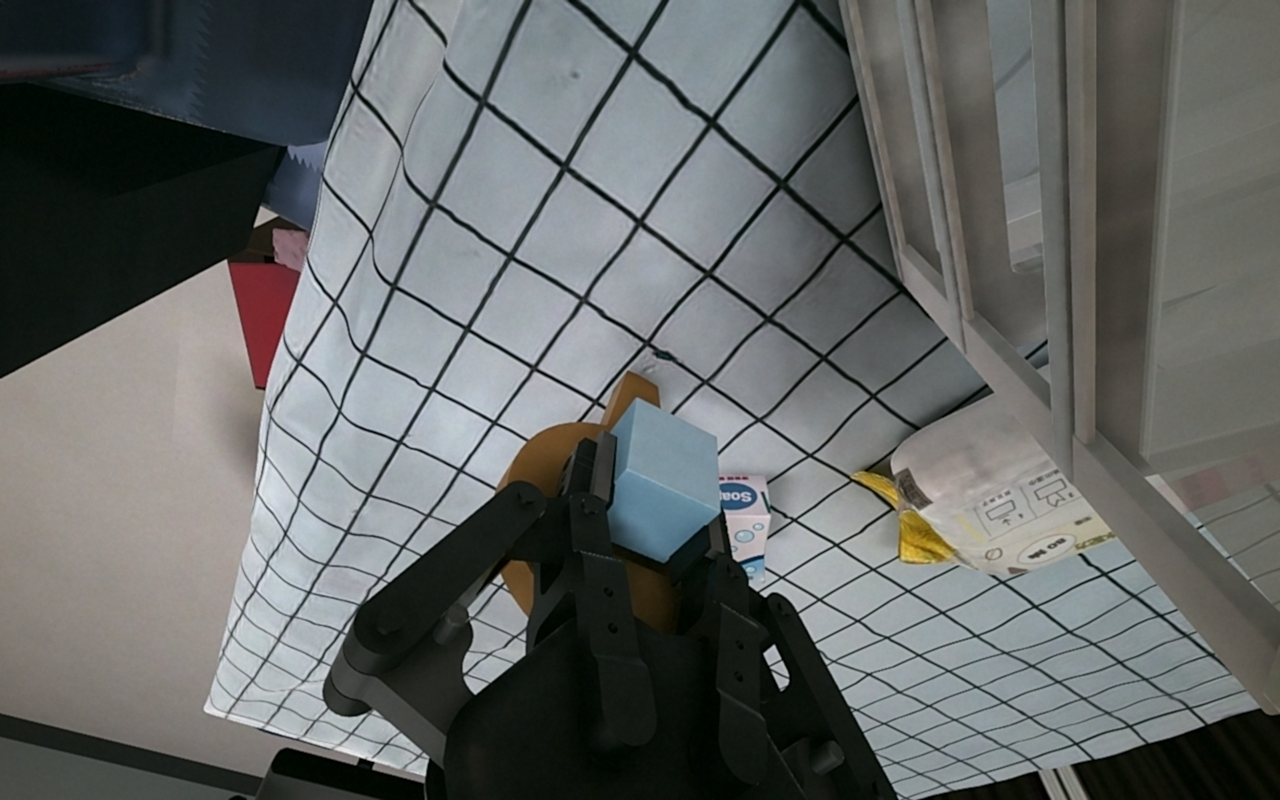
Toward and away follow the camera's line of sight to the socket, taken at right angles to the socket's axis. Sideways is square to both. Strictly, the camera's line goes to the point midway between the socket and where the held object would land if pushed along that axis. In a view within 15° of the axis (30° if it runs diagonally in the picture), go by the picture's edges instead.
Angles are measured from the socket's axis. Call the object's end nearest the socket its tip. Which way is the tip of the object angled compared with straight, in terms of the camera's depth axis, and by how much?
Away from the camera, 3.8°
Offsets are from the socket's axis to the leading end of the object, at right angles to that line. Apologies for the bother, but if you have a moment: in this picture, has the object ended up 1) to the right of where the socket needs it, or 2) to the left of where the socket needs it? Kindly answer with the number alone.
2
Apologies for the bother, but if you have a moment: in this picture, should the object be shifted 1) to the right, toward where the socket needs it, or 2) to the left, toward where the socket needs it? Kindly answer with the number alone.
1
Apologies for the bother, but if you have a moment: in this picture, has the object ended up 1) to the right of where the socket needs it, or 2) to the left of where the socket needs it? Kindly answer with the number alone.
2
